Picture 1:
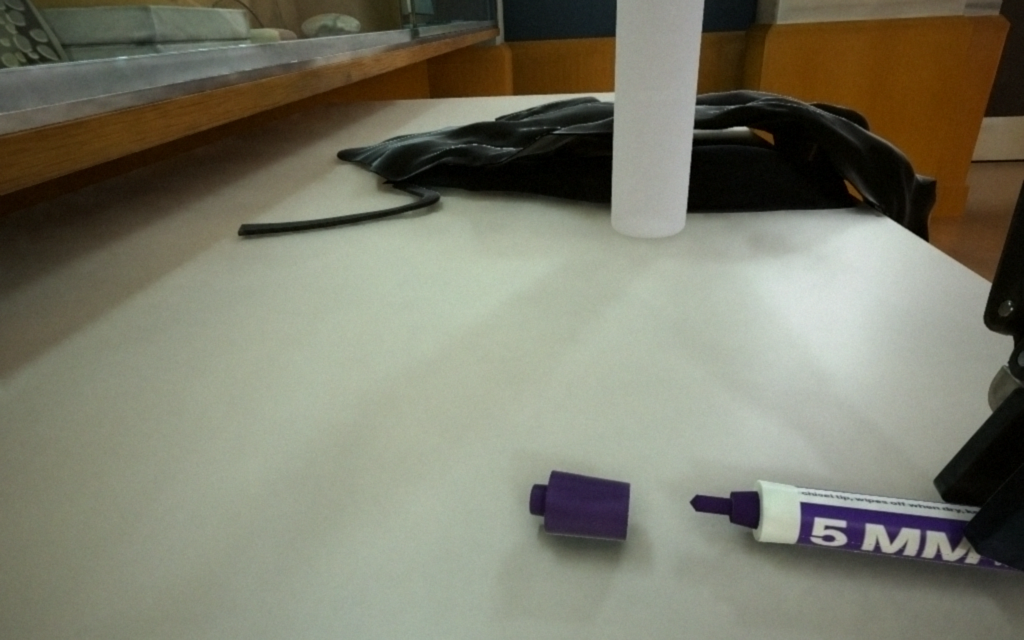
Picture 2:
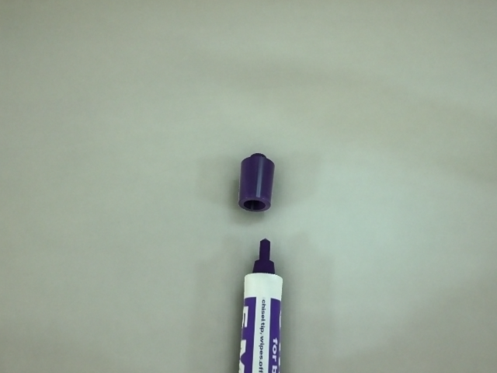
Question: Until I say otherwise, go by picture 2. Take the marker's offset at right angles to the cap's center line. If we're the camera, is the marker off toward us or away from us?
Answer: toward us
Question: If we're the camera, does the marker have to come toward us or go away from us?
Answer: away from us
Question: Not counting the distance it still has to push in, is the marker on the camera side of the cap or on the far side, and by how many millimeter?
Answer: On the camera side, 1 mm.
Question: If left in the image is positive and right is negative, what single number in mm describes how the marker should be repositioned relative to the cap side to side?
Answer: +7 mm
